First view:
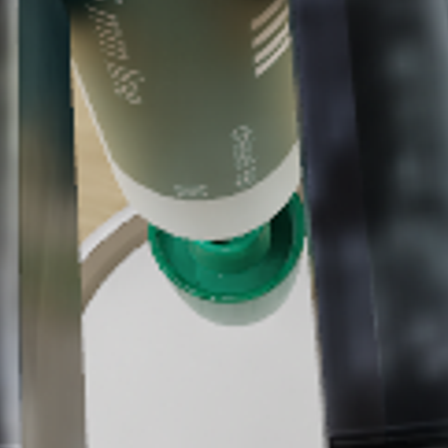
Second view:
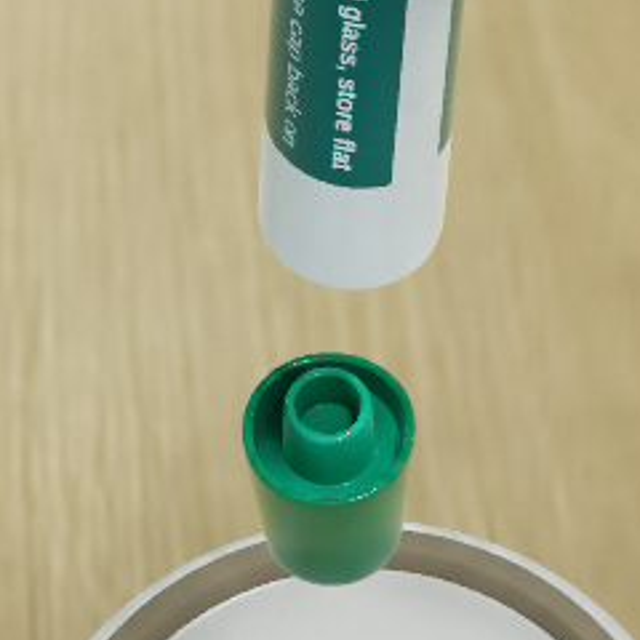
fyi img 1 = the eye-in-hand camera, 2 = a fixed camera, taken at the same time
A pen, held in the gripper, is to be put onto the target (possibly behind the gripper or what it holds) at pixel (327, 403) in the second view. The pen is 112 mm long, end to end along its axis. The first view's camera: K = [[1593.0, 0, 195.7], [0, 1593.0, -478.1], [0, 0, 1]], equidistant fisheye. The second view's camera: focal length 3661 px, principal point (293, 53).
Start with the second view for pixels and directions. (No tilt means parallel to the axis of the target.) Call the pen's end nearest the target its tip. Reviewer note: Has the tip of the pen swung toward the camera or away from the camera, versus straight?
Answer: The tip has swung 1.7° toward the camera.

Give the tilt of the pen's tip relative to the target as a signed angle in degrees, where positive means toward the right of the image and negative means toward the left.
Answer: -3.5°

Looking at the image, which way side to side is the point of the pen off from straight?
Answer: Left

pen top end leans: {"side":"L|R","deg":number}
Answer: {"side":"R","deg":3.5}

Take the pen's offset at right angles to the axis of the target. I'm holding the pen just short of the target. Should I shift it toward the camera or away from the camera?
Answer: I should shift it toward the camera.

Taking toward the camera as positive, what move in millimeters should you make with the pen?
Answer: 1.1 mm

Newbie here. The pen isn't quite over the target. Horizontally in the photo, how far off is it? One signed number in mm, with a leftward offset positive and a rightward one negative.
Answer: -3.0 mm

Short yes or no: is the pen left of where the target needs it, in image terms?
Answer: No

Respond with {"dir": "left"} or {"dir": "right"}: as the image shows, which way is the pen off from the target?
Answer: {"dir": "right"}
